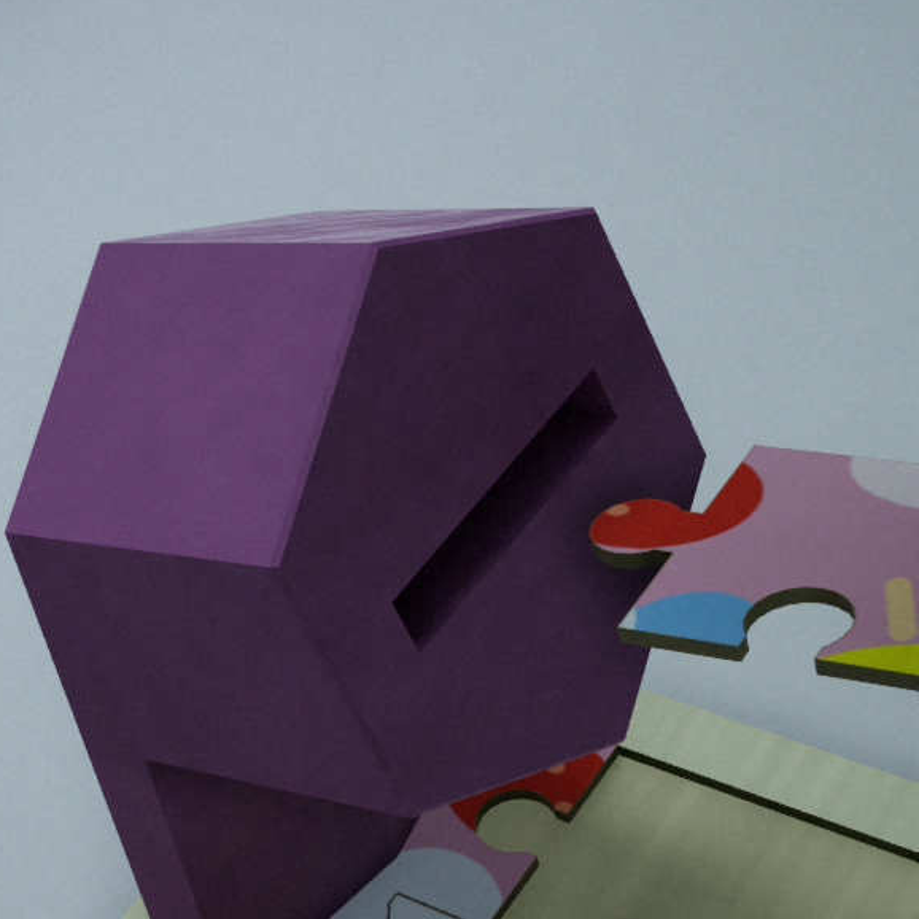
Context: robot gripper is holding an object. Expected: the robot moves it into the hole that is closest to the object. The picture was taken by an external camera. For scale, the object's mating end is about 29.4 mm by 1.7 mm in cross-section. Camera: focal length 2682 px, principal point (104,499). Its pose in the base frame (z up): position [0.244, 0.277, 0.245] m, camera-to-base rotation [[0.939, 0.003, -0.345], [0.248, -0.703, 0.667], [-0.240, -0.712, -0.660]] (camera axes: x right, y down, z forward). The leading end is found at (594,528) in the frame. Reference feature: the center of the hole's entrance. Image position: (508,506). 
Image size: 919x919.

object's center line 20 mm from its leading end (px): (798,554)
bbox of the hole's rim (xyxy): [391, 367, 617, 653]
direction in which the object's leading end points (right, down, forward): [-0.80, -0.11, 0.59]
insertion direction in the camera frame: [-0.65, -0.07, 0.76]
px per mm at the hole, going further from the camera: 7.2
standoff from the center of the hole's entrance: 3 mm
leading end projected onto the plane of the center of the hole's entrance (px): (569,525)

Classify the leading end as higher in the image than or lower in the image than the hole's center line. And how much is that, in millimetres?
1 mm lower

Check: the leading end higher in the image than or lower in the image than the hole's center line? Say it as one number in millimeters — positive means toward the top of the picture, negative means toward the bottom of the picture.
-1

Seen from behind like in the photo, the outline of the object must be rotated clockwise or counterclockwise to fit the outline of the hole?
counterclockwise

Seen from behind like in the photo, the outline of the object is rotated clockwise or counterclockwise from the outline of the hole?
clockwise

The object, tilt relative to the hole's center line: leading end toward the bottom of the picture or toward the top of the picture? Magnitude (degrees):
1 deg up

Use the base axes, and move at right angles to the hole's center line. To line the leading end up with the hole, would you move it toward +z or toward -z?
+z

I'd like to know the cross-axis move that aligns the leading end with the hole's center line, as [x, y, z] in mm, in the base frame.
[-4.2, -4.3, 6.7]

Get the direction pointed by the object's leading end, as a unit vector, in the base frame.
[-0.95, 0.27, -0.12]

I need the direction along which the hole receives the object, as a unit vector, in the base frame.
[-0.87, 0.40, -0.29]

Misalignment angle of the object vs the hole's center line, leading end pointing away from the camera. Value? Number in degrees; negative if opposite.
-13

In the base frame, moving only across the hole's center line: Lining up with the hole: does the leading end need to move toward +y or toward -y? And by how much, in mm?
4 mm -y

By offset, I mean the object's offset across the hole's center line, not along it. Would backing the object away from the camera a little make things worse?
Yes

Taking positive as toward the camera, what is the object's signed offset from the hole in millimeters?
-9 mm
